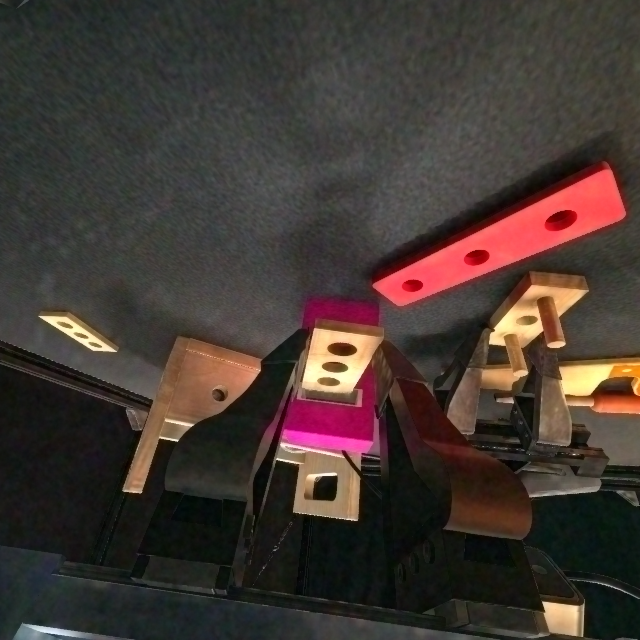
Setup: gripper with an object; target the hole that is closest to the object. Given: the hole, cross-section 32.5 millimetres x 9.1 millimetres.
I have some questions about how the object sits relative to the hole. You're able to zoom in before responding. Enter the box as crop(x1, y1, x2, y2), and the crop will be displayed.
crop(270, 290, 400, 420)
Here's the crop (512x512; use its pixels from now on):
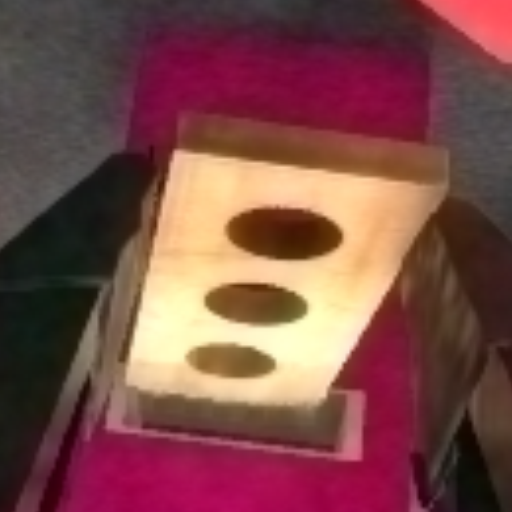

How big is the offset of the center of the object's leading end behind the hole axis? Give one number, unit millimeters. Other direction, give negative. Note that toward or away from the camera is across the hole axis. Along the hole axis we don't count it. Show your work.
Leading end at (221, 380), hole at (235, 410)
Gap along the axis ≈ 1.9 mm
Pushed straight in, it lands at (221, 385)
Its miss has a component of 25.7 px away from the viewer
Scale that way ≈ 6.53 px/mm
Offset = 25.7 / 6.53 = 3.9 mm
Answer: 3.9

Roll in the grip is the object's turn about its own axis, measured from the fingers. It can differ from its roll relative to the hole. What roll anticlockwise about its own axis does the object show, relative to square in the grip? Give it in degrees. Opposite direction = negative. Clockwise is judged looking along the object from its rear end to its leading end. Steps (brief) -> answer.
Across its leading end, its midline runs from (126, 367) to (316, 393)
Square in the fingers, that would run from (126, 365) to (315, 395)
So it's rolled about 1° anticlockwise
Answer: 1

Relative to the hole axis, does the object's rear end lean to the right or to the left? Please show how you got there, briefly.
Leading end at (221, 380)
50 mm back along its center line: (280, 230)
If it were straight, that would be at (218, 233)
The difference has a component of 62.4 px to the right
At about 8.7 px/mm, that's 62.4 / 8.7 = 7.2 mm
Its rear end leans asin(7.2 / 50) = 8° that way, so its leading end points to the left
Answer: right

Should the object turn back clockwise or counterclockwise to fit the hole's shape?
clockwise

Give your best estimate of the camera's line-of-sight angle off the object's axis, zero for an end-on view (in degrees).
21
